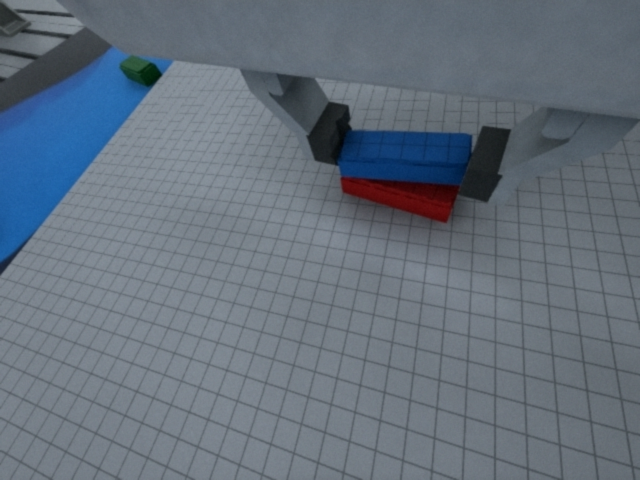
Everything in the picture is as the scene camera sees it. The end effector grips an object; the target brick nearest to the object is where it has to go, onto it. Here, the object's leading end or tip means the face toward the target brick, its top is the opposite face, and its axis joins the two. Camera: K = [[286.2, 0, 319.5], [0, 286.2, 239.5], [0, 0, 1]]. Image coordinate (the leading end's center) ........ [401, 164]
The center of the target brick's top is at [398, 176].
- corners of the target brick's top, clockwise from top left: [355, 152], [461, 177], [450, 205], [341, 175]
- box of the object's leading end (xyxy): [340, 147, 466, 185]
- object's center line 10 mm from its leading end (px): [402, 147]
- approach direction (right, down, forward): [0.18, 0.48, 0.86]
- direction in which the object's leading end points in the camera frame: [0.21, 0.41, 0.89]
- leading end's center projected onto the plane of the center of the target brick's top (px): [400, 171]
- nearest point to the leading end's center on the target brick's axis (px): [399, 169]
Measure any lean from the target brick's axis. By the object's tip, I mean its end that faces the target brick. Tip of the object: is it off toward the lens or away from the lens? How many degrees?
Away from the lens, 4°
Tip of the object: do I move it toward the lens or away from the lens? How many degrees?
Toward the lens, 4°
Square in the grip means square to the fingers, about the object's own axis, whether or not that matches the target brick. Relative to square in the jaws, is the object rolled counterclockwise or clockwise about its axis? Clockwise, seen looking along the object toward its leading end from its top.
counterclockwise
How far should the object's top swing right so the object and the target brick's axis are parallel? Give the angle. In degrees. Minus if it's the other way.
1
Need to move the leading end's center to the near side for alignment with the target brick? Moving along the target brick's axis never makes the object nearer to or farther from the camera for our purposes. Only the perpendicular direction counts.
yes
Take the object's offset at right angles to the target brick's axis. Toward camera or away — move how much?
2.8 mm toward the camera.
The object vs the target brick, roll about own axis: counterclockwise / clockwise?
counterclockwise
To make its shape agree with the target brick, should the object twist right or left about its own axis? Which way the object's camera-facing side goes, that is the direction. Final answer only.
left
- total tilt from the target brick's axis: 4°
